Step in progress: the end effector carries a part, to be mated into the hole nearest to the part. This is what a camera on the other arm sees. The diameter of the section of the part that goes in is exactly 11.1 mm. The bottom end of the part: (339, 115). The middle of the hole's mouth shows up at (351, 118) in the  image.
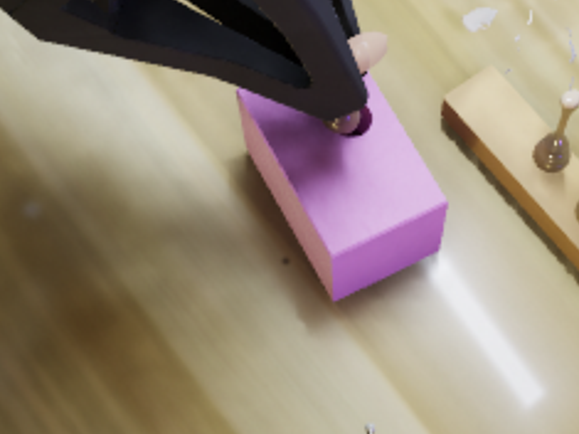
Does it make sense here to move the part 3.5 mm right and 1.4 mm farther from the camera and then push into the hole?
No. Tilt the part's upper end 13 degrees left and 4 degrees farther from the camera, pivoting on its leading end. Then make that move, and slide it straight in.
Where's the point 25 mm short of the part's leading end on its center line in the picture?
(361, 50)
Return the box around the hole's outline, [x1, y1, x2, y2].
[330, 100, 372, 137]
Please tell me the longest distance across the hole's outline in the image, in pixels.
42 px
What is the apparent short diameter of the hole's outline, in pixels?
37 px
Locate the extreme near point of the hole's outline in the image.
(351, 137)
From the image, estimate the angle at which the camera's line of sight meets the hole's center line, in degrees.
40 degrees
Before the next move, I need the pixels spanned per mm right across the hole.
3.6
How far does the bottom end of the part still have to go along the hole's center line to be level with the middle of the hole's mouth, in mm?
2.8 mm
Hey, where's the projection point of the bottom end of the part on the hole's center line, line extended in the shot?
(351, 111)
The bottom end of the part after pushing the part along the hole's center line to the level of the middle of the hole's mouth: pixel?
(339, 123)
